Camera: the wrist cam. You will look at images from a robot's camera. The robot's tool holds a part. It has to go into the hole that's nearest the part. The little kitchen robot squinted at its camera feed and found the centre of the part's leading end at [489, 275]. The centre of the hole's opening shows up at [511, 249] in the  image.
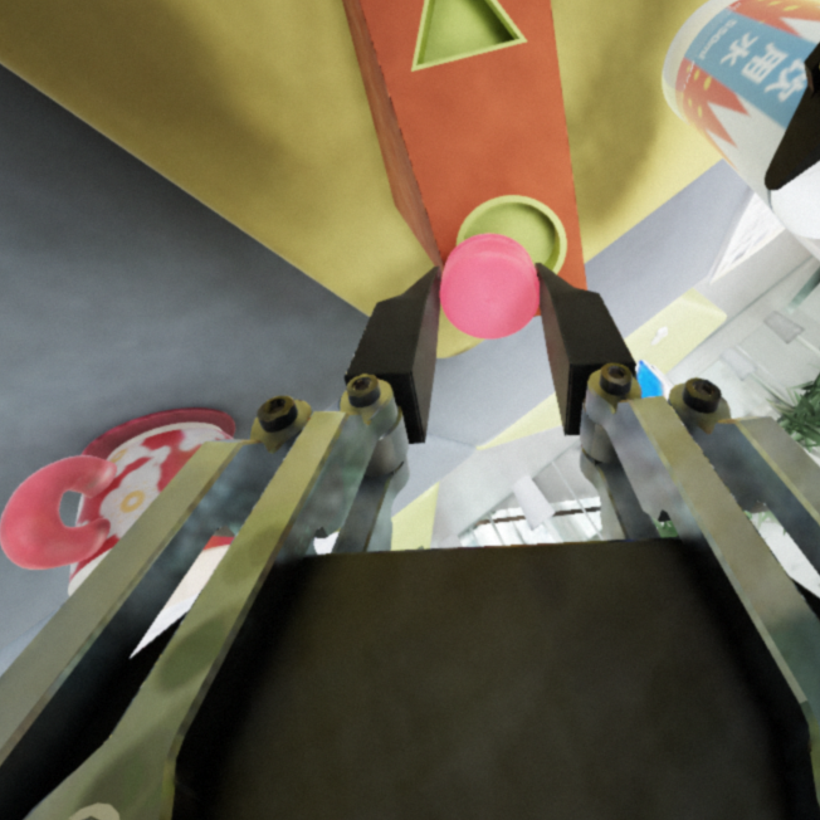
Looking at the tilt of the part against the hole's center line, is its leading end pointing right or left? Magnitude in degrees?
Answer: left, 1°

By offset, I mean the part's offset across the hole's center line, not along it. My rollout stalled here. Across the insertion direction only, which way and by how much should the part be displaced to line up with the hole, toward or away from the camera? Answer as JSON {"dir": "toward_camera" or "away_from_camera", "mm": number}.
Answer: {"dir": "toward_camera", "mm": 6}

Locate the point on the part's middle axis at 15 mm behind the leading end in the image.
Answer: [490, 296]

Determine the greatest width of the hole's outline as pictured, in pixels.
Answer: 98 px

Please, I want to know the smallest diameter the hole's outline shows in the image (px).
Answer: 89 px

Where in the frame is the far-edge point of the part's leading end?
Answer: [493, 313]

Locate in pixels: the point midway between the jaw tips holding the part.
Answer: [489, 271]

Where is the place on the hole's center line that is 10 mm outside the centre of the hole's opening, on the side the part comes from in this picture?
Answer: [513, 261]

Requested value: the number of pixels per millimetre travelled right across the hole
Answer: 2.8

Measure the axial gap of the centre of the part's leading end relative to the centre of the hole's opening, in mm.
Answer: 7 mm

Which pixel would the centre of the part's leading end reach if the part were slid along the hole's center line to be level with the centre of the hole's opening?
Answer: [489, 267]

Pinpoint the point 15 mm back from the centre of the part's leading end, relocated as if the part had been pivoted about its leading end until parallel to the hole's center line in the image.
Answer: [489, 296]
